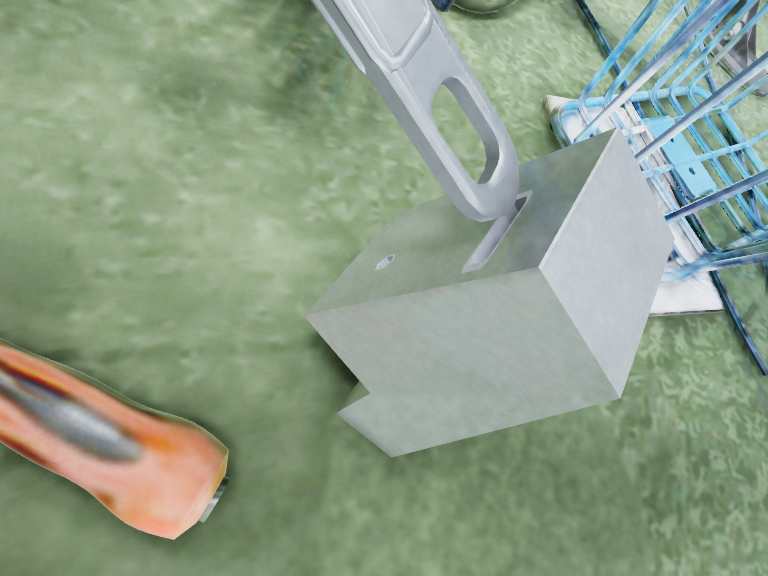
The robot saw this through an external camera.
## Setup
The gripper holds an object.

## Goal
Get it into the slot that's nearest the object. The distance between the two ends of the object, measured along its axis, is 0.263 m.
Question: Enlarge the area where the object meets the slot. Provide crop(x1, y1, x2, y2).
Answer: crop(330, 0, 670, 340)
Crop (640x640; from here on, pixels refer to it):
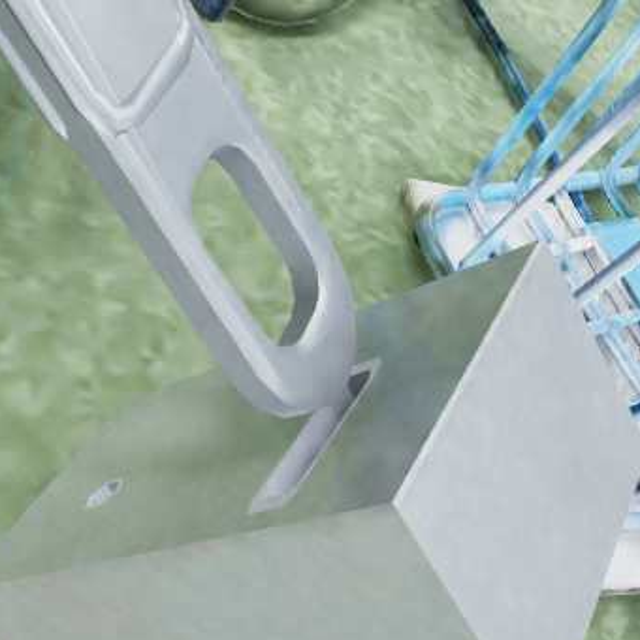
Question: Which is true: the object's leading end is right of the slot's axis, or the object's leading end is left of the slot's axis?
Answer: right
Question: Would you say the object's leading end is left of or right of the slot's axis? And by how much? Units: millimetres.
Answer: right, 4.3 mm
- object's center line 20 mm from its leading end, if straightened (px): x=245, y=244
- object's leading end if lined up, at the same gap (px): x=300, y=403
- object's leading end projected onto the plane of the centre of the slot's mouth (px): x=351, y=416
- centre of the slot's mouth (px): x=317, y=431
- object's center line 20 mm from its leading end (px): x=247, y=250
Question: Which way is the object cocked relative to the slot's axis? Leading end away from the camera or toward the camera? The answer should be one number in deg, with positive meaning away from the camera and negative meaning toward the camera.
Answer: 8
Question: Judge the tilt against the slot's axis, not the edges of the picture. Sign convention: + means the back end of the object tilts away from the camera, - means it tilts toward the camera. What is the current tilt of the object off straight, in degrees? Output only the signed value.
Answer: -8
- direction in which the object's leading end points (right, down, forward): [0.58, 0.67, 0.46]
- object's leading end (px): x=334, y=388
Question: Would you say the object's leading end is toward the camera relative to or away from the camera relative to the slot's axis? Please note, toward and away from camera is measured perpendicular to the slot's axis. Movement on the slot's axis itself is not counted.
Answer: toward
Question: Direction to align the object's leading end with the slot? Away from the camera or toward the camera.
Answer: away
